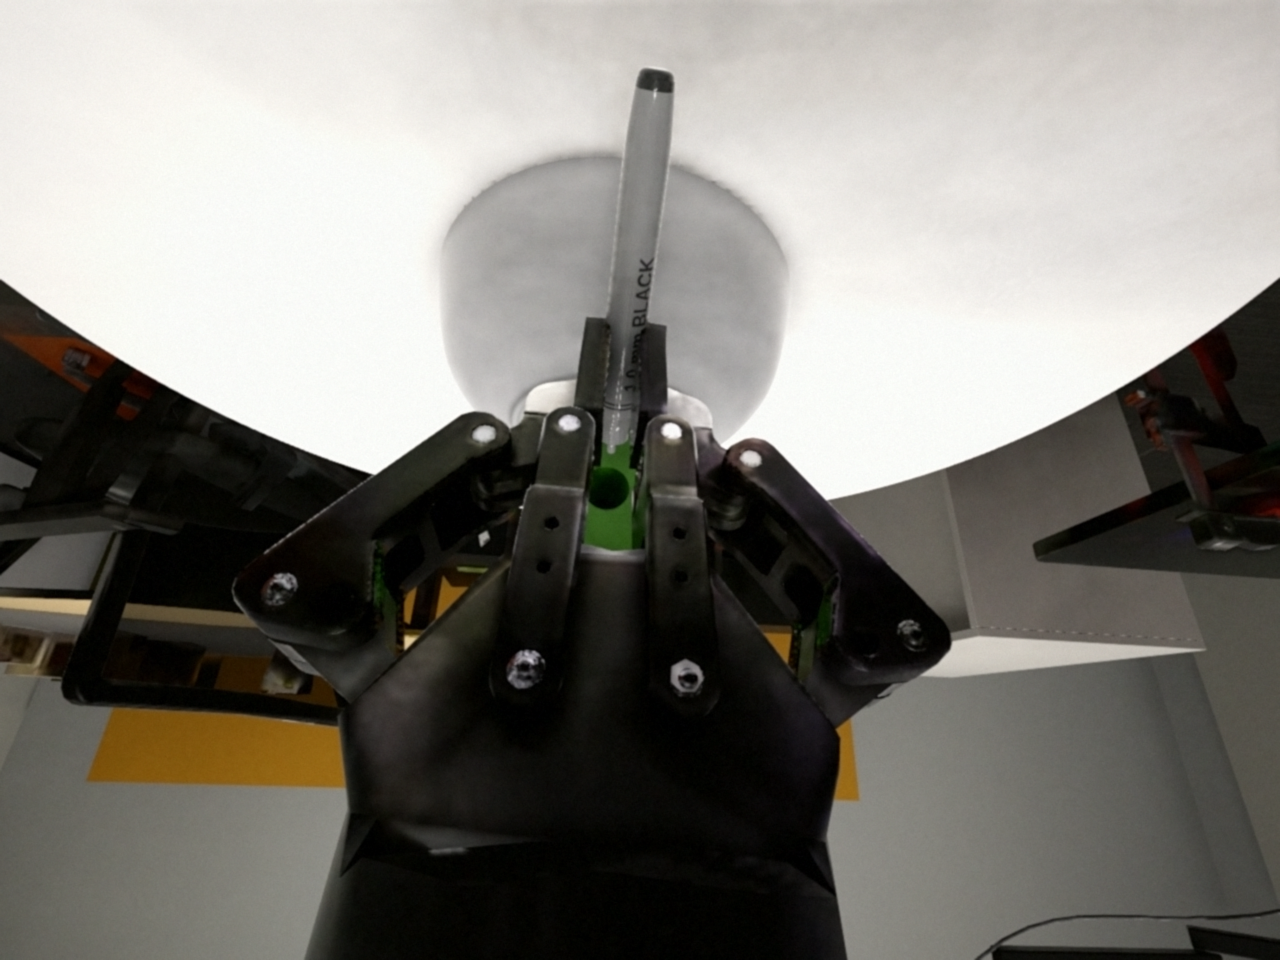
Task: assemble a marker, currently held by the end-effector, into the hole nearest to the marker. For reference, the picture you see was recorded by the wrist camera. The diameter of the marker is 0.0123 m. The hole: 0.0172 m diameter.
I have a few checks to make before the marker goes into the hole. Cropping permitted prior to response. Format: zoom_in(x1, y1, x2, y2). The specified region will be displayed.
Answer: zoom_in(500, 310, 770, 580)
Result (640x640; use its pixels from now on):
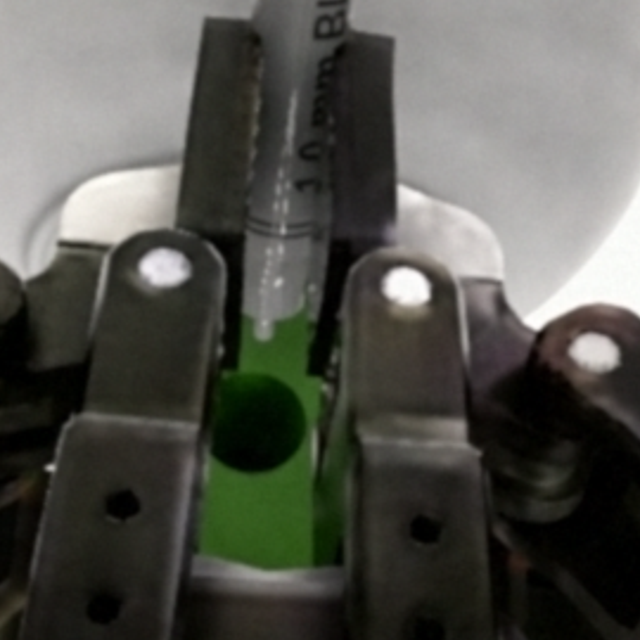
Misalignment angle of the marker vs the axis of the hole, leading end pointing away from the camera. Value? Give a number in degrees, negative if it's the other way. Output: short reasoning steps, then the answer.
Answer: If it were straight, the marker would be seen about 26° from end-on
It's seen about 54° from end-on
Its tail end leans 54 - 26 = 28° further from the camera, so its leading end points nearer to the camera
Answer: -28
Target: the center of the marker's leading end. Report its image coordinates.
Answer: [262, 338]
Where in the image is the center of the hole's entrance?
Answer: [252, 422]
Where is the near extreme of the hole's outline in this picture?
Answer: [246, 472]
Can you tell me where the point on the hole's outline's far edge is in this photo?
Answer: [258, 372]
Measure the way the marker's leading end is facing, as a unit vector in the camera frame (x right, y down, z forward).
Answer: [-0.13, 0.78, 0.62]
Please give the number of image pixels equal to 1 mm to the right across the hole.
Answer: 6.3
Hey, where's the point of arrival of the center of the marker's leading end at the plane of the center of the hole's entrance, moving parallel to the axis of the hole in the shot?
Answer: [252, 421]
